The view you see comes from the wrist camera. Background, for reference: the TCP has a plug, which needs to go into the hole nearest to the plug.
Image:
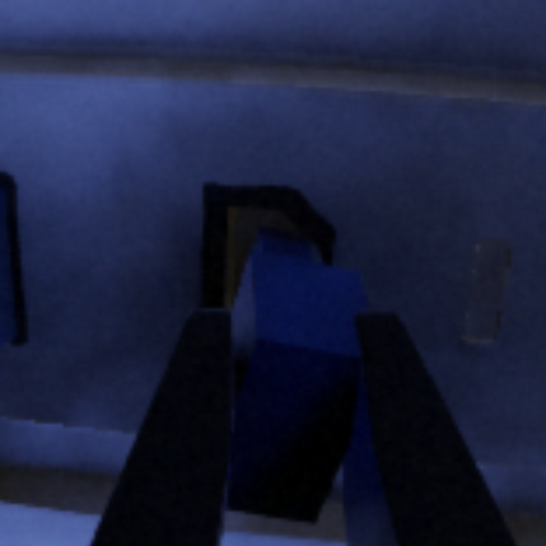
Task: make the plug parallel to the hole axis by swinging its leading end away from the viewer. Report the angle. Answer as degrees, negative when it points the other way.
3
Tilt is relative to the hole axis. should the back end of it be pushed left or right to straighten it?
left
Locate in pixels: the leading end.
(273, 293)
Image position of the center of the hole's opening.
(263, 280)
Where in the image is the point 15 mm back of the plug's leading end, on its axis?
(281, 367)
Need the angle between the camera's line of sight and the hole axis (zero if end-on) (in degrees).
27
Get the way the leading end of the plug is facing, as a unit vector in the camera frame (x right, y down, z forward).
[0.05, -0.49, 0.87]
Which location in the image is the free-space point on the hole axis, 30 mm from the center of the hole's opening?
(234, 421)
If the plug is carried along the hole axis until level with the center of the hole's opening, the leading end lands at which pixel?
(275, 283)
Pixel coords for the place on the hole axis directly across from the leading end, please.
(261, 290)
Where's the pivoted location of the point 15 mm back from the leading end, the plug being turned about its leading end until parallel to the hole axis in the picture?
(262, 357)
